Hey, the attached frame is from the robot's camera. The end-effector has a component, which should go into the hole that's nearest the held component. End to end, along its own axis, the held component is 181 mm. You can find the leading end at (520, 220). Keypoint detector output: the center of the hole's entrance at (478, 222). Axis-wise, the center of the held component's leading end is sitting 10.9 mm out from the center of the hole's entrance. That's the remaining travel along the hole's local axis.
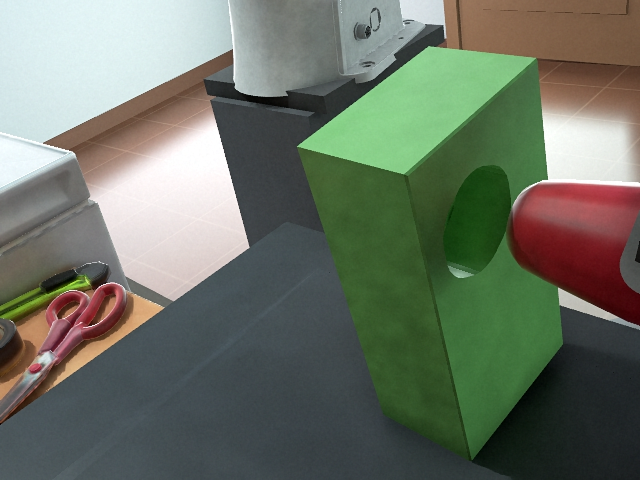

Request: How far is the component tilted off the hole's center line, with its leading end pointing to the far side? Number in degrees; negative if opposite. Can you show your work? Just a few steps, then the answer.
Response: If it were straight, the component would be seen about 63° from end-on
It's seen about 63° from end-on
Its tail end leans 63 - 63 = 0°
=> 0
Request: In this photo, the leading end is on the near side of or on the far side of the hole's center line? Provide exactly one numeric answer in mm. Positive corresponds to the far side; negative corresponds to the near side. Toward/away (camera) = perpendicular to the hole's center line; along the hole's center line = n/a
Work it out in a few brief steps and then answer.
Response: Leading end at (520, 220), hole at (478, 222)
Gap along the axis ≈ 10.9 mm
Pushed straight in, it lands at (479, 209)
Its miss has a component of 2.8 px to the near side
Scale that way ≈ 2.15 px/mm
Offset = 2.8 / 2.15 = 1.3 mm
=> -1.3
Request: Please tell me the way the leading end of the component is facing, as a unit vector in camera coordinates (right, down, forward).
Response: [-0.71, -0.24, 0.67]
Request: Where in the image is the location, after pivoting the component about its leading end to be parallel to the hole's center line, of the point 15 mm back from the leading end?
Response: (582, 237)
